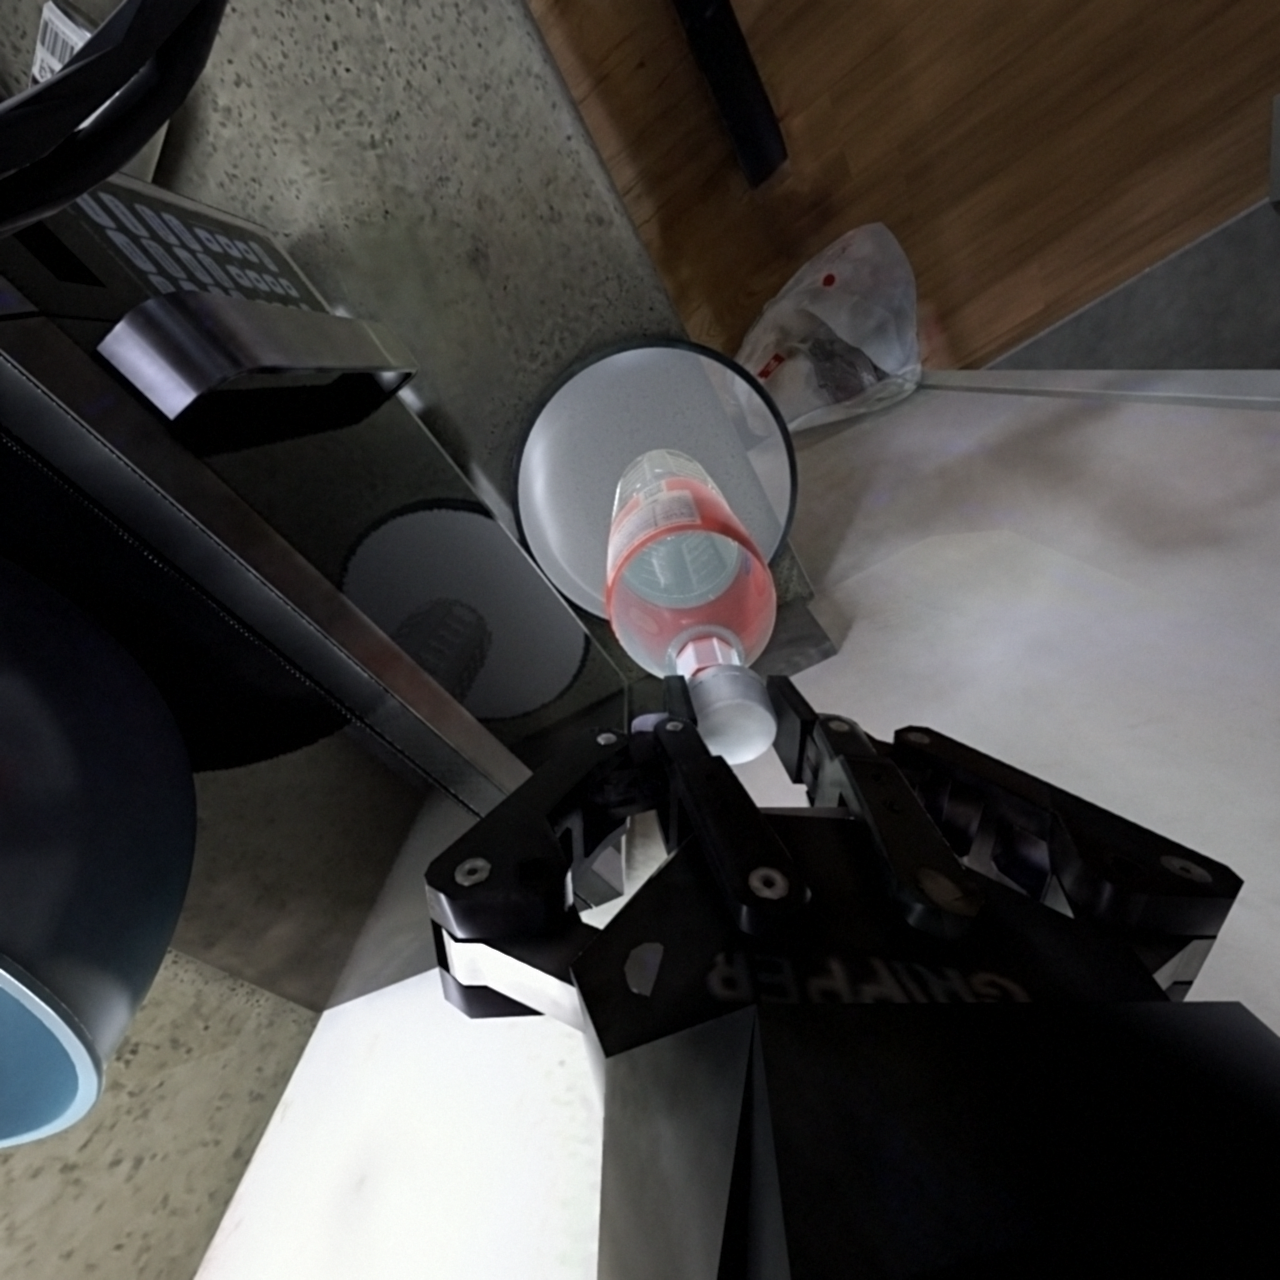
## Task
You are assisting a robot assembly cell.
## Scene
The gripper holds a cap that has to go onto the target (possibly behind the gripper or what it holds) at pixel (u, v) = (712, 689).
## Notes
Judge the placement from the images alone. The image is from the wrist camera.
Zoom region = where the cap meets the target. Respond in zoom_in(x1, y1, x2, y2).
zoom_in(650, 630, 790, 770)
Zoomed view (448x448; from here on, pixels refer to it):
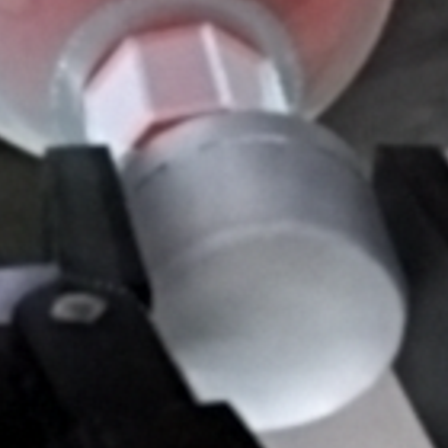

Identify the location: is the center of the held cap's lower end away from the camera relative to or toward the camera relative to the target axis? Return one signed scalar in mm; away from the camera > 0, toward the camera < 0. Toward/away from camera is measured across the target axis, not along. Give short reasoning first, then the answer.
Leading end at [235, 215], target at [199, 189]
Gap along the axis ≈ 3.5 mm
Pushed straight on, it lands at [230, 197]
Its miss has a component of 15.0 px away from the camera
Scale that way ≈ 6.72 px/mm
Offset = 15.0 / 6.72 = 2.2 mm
Answer: 2.2
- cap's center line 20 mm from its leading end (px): [268, 338]
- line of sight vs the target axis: 38 degrees
